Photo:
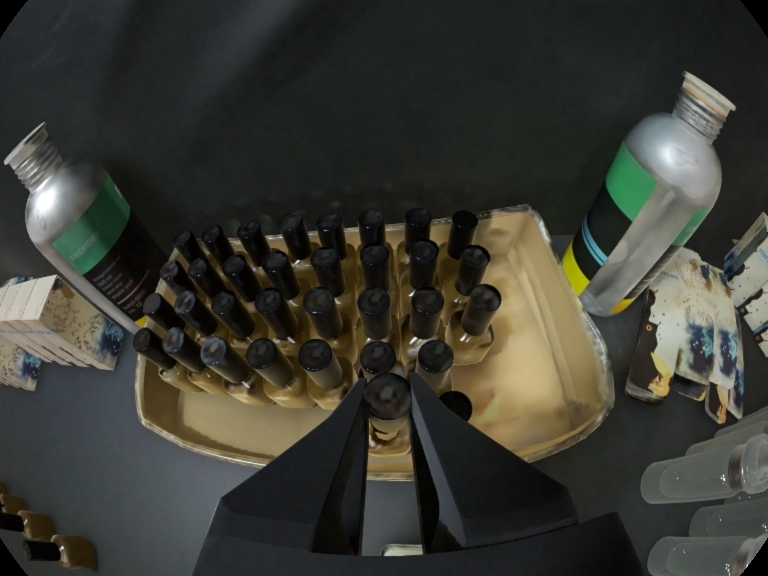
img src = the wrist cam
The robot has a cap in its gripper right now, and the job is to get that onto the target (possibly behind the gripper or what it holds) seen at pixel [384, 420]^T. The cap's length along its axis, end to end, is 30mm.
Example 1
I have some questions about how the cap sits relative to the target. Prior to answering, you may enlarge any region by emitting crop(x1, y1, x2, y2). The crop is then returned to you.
crop(340, 370, 440, 470)
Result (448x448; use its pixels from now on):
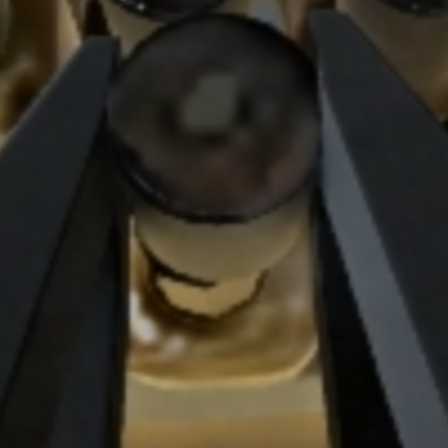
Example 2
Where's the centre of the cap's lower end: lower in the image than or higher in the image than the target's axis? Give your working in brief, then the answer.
Bottom at (220, 197), target at (197, 225)
Gap along the axis ≈ 3.4 mm
Pushed straight on, it lands at (220, 204)
Its miss has a component of 21.7 px toward the top of the picture
Scale that way ≈ 10.61 px/mm
Offset = 21.7 / 10.61 = 2.0 mm
Final answer: higher
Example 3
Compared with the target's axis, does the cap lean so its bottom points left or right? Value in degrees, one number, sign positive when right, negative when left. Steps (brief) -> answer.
Bottom at (220, 197)
20 mm back along its center line: (217, 145)
If it were straight, that would be at (213, 150)
The difference has a component of 4.4 px right
At about 13.32 px/mm, that's 4.4 / 13.32 = 0.3 mm
Its upper end leans asin(0.3 / 20) = 1° that way, so its bottom points left
Final answer: -1
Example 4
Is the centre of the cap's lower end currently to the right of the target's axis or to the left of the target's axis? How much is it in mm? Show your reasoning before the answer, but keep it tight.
Bottom at (220, 197), target at (197, 225)
Gap along the axis ≈ 3.4 mm
Pushed straight on, it lands at (220, 204)
Its miss has a component of 23.0 px right
Scale that way ≈ 11.07 px/mm
Offset = 23.0 / 11.07 = 2.1 mm
Final answer: right, 2.1 mm
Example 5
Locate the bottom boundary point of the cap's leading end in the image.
(220, 283)
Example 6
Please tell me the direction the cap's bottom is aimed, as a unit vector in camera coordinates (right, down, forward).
[0.02, 0.56, 0.83]
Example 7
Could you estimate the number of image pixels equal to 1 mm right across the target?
11.1
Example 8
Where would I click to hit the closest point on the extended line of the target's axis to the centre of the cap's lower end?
(196, 219)
